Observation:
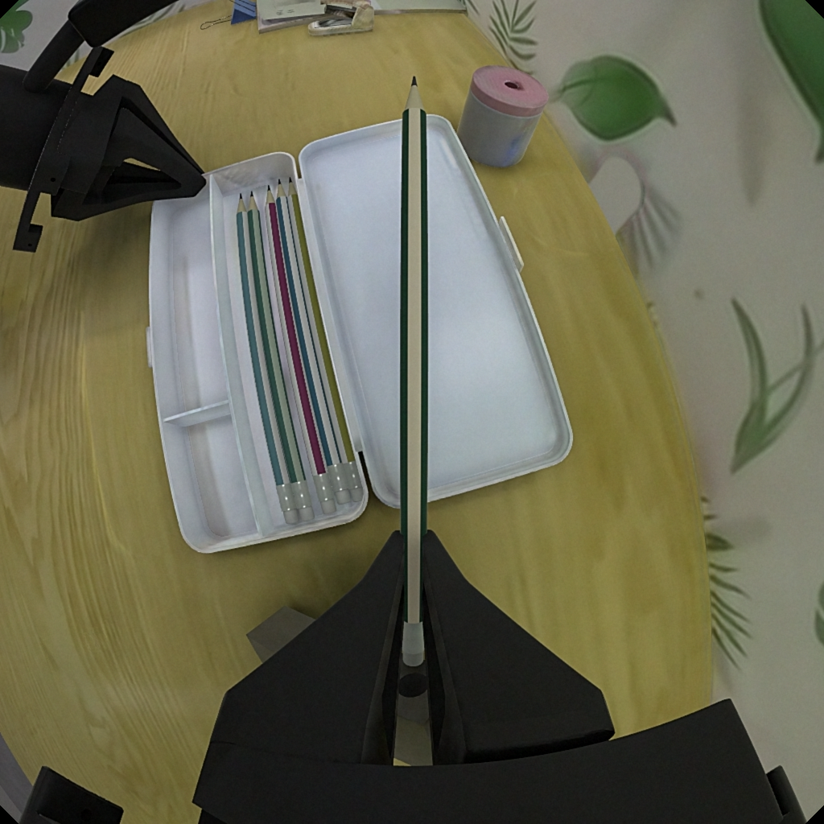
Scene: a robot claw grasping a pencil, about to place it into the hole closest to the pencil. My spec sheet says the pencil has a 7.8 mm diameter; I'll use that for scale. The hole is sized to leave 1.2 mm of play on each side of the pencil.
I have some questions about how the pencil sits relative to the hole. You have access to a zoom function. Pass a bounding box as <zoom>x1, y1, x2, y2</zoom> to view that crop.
<zoom>320, 580, 480, 740</zoom>
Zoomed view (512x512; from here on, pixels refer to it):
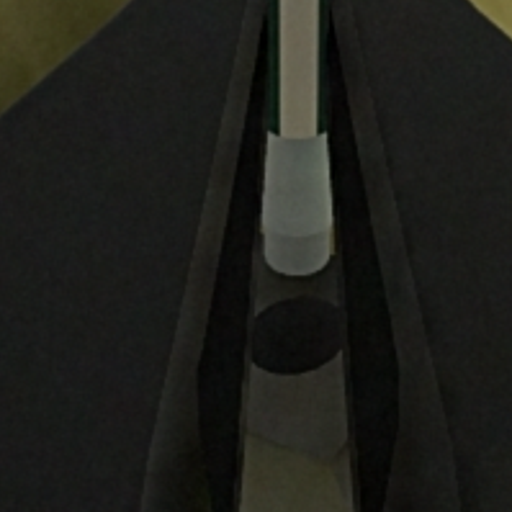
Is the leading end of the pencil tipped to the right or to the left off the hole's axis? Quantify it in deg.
left, 13 degrees
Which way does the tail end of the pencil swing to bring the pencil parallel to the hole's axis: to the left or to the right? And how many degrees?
left, 13 degrees
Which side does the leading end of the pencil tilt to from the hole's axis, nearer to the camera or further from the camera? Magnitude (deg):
nearer, 5 degrees
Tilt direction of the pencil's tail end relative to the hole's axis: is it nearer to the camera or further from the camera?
further
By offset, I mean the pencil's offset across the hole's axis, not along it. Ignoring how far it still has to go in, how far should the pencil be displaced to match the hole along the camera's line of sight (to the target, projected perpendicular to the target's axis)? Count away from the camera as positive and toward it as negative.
-9 mm
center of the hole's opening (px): (295, 335)
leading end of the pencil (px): (297, 259)
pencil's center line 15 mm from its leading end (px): (297, 145)
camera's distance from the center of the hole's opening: 13.1 cm
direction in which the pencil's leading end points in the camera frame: [0.00, 1.00, 0.07]
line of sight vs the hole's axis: 40 degrees
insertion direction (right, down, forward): [0.21, 0.96, 0.20]
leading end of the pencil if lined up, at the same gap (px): (292, 325)
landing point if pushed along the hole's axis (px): (300, 269)
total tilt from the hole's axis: 14 degrees
